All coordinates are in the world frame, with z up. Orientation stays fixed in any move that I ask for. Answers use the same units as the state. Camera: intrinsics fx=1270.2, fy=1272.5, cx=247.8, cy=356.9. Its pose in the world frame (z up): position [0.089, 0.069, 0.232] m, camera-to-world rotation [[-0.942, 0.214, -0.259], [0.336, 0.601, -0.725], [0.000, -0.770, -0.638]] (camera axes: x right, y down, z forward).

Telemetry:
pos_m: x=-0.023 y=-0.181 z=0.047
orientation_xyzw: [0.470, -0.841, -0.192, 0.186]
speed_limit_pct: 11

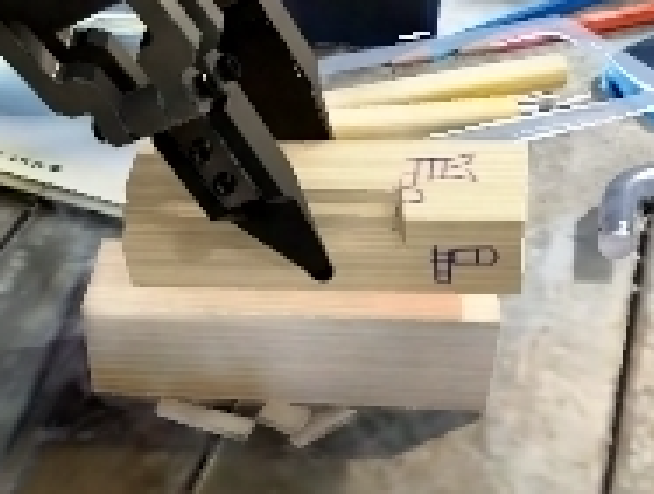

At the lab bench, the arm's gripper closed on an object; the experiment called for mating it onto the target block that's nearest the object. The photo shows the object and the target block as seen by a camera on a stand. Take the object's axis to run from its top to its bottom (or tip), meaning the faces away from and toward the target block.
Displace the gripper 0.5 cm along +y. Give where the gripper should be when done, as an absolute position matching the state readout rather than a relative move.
x=-0.023 y=-0.176 z=0.047
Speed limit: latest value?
11%
